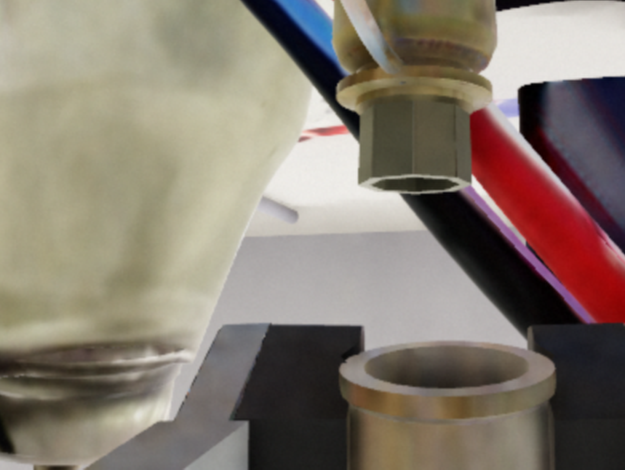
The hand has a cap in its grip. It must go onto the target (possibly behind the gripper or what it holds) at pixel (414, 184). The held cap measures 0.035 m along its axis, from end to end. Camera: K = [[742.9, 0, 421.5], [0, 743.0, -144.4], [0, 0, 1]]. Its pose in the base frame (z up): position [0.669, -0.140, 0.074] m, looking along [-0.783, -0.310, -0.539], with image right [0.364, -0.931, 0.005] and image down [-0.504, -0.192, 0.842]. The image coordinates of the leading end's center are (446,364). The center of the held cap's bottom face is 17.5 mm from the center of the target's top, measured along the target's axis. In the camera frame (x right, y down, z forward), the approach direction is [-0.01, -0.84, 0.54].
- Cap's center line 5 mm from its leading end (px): (448,431)
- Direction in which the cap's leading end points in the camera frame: [-0.01, -0.93, 0.38]
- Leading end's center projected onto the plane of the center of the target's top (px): (442,161)
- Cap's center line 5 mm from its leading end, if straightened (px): (448,433)
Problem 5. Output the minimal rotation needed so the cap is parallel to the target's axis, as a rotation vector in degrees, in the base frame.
[-4, 10, 0]
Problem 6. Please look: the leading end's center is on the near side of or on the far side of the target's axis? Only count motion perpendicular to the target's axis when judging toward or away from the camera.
Near side
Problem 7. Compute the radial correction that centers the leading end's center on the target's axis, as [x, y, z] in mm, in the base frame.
[-14.4, -2.4, 0.0]
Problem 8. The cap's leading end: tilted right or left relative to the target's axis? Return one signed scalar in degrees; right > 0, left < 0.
0
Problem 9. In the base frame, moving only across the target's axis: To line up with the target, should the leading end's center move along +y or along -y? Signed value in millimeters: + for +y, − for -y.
-2
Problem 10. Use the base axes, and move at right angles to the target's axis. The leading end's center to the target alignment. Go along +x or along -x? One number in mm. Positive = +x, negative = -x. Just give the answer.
-14
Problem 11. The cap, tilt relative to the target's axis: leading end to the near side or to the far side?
Near side
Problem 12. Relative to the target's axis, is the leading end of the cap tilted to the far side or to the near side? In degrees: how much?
Near side, 10°
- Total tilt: 10°
